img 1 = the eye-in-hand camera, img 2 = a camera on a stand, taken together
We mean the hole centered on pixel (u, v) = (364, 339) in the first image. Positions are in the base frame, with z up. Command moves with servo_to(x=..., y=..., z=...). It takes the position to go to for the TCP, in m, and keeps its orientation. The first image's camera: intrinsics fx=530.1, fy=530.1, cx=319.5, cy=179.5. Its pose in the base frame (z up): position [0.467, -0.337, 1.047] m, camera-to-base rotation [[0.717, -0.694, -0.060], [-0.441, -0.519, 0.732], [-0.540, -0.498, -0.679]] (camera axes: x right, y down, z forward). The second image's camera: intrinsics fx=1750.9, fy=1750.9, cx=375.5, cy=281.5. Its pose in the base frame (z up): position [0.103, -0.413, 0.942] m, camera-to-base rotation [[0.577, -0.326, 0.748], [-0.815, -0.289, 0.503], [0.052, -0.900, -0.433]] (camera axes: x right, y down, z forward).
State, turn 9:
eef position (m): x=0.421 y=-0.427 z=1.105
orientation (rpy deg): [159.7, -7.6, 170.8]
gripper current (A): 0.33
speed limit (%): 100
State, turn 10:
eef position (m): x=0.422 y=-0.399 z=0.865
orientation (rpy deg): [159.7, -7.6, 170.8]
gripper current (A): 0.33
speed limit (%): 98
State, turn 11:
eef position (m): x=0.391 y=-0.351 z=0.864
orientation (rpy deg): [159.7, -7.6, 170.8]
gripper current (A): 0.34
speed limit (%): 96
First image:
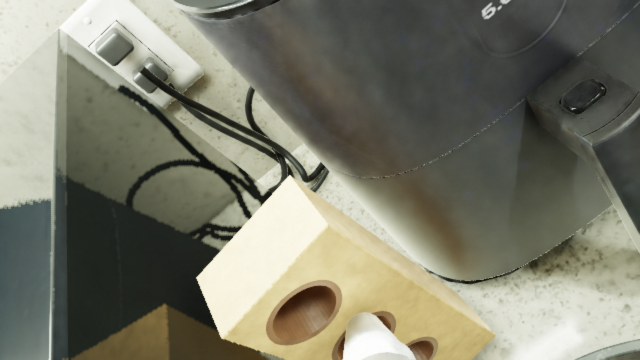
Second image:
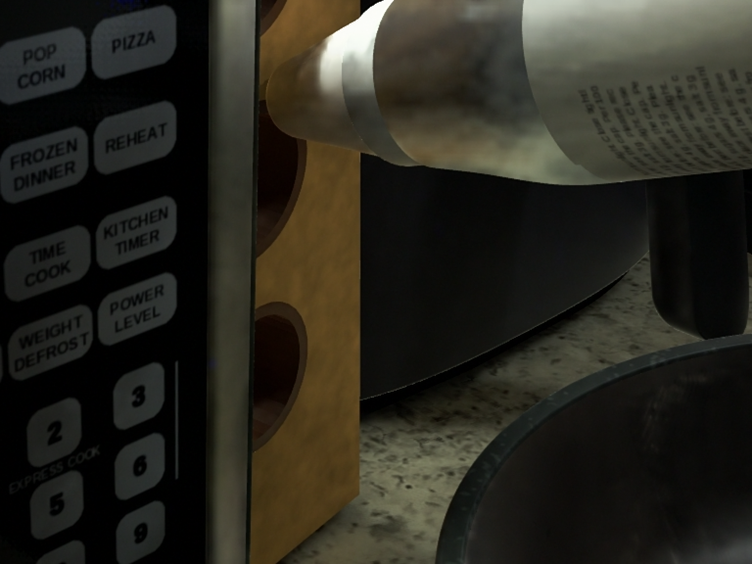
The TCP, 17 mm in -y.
servo_to(x=0.391, y=-0.368, z=0.864)
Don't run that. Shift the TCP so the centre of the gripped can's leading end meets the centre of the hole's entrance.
servo_to(x=0.383, y=-0.347, z=0.844)
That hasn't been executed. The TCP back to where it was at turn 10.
servo_to(x=0.422, y=-0.399, z=0.865)
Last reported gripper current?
0.34 A
